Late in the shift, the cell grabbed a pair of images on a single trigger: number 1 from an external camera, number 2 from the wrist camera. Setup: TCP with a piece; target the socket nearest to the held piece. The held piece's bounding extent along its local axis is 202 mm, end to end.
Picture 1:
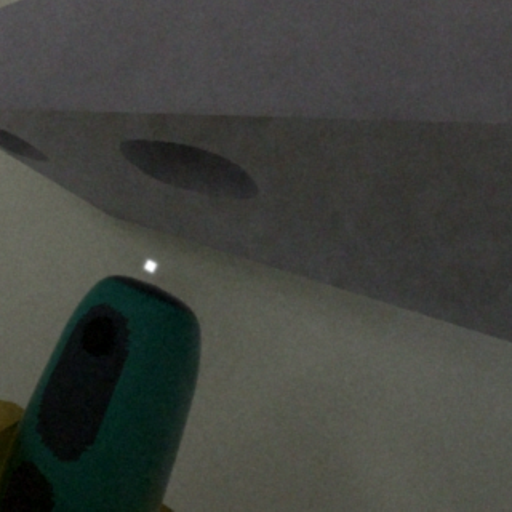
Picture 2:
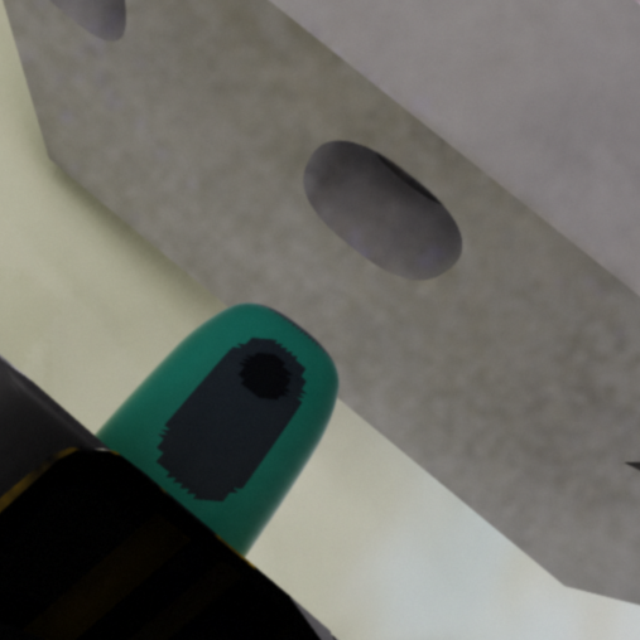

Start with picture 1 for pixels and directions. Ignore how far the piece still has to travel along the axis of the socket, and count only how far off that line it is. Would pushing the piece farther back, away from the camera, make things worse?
Yes
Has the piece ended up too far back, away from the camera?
Yes
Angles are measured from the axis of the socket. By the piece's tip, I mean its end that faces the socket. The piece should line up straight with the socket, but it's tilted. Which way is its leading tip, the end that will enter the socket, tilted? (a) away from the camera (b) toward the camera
a
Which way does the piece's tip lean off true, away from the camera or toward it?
Away
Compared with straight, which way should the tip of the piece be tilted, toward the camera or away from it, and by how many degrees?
Toward the camera, 2°
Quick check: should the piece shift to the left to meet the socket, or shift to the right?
It should shift to the left.
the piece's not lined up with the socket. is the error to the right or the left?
to the right
